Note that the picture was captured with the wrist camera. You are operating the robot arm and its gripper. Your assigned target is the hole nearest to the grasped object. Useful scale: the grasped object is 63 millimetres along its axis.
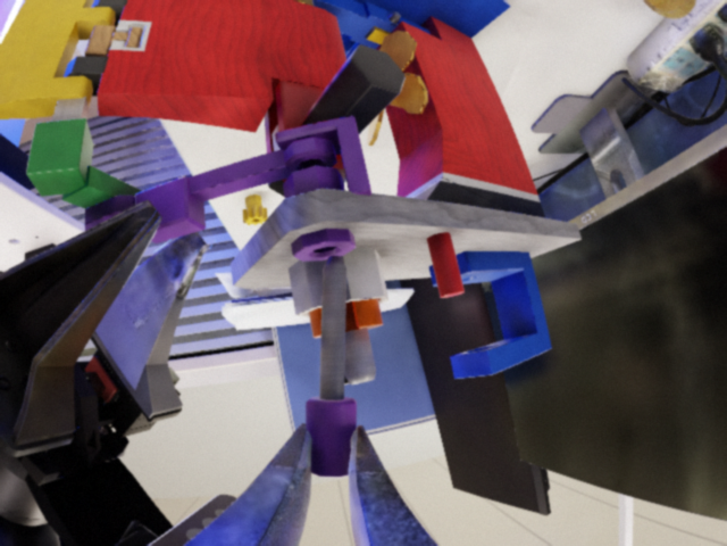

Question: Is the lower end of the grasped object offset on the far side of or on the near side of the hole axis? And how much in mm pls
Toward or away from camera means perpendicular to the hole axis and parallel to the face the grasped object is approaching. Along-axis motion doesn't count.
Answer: 1 mm to the near side
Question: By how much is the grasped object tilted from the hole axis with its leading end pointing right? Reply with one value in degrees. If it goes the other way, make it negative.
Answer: 12
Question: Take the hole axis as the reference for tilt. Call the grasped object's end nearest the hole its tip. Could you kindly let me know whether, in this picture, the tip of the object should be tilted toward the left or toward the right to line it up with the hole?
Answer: The tip should be tilted toward the left.
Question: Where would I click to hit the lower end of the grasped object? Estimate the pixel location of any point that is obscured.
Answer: (335, 257)
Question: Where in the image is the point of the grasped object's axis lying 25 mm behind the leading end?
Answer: (332, 342)
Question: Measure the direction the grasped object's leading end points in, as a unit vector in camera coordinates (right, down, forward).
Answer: [0.01, -0.98, 0.21]
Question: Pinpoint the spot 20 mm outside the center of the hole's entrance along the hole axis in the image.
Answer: (336, 318)
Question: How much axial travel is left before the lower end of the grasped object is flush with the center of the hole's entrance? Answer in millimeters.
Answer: 2 mm
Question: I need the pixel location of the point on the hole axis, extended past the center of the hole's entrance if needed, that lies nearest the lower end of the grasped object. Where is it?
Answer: (326, 259)
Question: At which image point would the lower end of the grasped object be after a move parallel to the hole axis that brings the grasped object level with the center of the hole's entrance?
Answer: (334, 250)
